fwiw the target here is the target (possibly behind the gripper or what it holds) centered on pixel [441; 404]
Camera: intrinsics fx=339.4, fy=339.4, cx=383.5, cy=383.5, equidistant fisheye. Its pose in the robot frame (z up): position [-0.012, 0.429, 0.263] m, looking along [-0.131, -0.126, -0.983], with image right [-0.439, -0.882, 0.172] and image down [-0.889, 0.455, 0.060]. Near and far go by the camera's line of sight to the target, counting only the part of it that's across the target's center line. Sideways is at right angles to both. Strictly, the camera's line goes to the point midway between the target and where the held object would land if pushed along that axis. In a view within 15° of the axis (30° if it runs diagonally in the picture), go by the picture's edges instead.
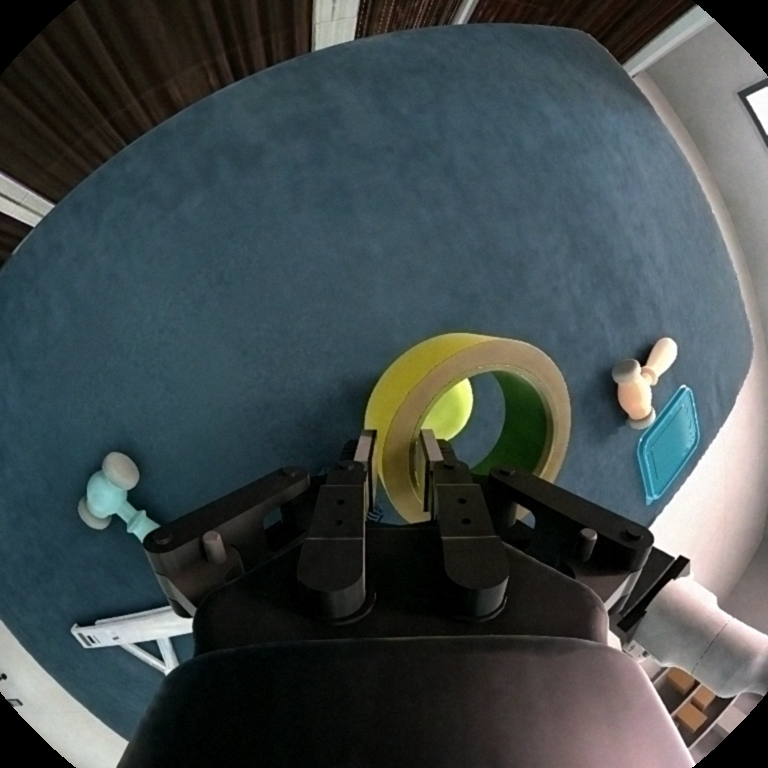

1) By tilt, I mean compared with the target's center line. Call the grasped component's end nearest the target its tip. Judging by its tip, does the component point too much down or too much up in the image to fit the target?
up
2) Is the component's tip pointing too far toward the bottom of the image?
No
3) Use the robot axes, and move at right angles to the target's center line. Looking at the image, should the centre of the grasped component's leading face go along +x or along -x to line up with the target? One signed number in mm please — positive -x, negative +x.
-7.7
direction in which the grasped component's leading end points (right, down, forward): [-0.20, -0.19, 0.96]
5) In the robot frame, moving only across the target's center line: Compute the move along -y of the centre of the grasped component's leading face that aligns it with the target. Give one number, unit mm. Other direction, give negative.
1.4
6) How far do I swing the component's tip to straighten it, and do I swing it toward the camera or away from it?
5°, away from the camera
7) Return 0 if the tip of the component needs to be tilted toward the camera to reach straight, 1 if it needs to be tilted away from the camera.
1
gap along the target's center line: 11.2 mm
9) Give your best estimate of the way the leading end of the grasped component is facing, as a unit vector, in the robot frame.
[0.13, -0.03, -0.99]
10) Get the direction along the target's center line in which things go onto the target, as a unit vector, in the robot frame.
[0.00, 0.00, -1.00]
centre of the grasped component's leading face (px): (451, 419)
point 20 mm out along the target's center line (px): (453, 409)
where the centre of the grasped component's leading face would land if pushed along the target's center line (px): (445, 416)
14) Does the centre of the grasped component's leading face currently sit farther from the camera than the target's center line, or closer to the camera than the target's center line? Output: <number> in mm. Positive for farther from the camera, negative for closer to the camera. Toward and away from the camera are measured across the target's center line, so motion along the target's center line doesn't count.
4.9
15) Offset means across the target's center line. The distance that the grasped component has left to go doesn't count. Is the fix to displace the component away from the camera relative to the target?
No
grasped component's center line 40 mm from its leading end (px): (482, 442)
